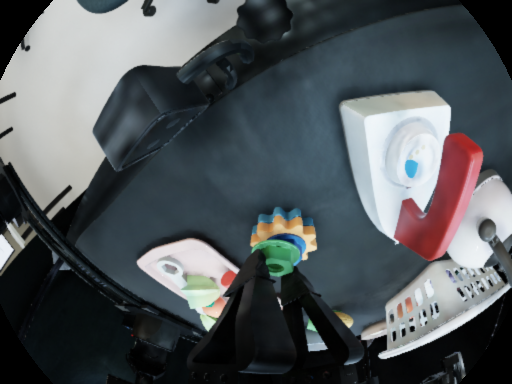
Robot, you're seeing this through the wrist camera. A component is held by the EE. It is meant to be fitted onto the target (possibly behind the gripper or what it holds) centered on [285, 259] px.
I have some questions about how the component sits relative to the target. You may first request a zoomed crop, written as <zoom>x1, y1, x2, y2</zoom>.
<zoom>220, 200, 320, 300</zoom>
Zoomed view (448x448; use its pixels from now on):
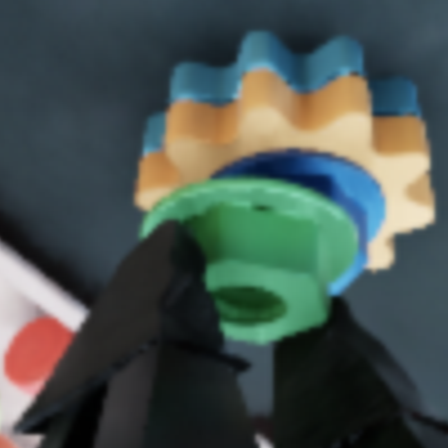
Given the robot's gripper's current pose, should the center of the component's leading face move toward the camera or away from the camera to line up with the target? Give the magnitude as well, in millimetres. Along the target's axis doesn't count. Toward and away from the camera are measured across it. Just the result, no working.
away, 10.8 mm
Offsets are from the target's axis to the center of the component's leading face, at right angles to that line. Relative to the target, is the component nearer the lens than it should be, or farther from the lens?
Nearer
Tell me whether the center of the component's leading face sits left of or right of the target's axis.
left
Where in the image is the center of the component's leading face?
(249, 238)
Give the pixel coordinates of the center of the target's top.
(291, 267)
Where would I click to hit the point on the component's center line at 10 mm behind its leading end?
(245, 292)
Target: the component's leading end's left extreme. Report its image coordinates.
(143, 232)
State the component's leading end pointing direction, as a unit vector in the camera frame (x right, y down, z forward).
[0.13, -0.64, 0.76]
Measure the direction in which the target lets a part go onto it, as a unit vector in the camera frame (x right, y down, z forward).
[0.09, -0.58, 0.81]
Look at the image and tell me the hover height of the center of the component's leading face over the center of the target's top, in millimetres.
1.6 mm
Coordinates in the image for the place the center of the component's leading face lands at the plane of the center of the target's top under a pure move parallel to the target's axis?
(249, 230)
